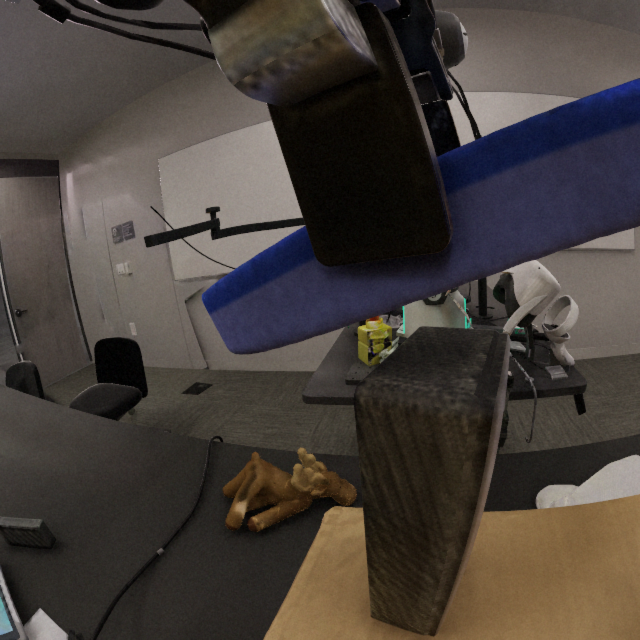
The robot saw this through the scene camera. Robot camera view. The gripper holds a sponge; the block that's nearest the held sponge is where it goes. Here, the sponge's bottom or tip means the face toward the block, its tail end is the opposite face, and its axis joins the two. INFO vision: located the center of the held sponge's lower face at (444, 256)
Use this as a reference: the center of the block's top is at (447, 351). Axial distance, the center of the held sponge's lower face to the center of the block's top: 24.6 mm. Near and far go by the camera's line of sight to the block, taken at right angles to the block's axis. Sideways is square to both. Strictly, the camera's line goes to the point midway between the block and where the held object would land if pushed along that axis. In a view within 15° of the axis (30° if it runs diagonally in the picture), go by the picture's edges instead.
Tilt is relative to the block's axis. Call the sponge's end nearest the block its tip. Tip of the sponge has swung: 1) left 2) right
2
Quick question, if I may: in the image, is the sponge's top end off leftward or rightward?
It is off 19° leftward.
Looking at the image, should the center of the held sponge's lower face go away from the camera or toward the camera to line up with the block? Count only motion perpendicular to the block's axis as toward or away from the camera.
toward
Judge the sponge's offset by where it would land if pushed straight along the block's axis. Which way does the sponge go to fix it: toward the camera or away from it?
Toward the camera, 2.1 mm.
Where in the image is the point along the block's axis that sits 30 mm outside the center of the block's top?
(442, 235)
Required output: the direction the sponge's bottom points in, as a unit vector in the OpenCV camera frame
[0.45, 0.87, 0.19]
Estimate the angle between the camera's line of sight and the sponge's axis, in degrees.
80°
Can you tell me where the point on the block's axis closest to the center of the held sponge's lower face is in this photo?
(444, 257)
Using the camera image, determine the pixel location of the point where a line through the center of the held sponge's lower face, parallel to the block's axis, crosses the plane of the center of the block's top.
(447, 348)
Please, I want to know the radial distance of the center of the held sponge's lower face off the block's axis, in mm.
2.1 mm
